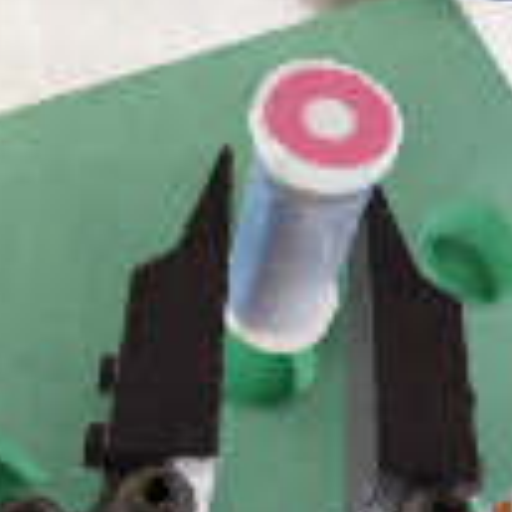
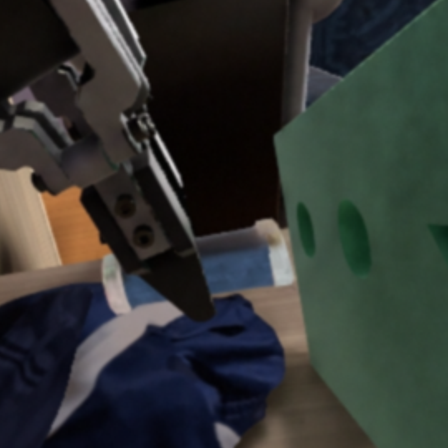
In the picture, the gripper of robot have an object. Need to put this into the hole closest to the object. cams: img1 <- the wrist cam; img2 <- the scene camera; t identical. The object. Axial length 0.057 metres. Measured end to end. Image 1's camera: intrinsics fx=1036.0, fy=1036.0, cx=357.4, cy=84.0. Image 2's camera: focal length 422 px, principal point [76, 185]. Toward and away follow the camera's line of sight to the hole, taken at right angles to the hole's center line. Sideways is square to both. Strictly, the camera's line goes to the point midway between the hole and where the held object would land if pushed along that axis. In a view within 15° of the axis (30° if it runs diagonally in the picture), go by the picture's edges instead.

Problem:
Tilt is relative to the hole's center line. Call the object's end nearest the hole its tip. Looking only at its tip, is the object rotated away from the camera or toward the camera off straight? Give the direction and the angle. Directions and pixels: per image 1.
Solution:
Toward the camera, 7°

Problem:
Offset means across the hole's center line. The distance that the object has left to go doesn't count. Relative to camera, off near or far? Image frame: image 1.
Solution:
Far
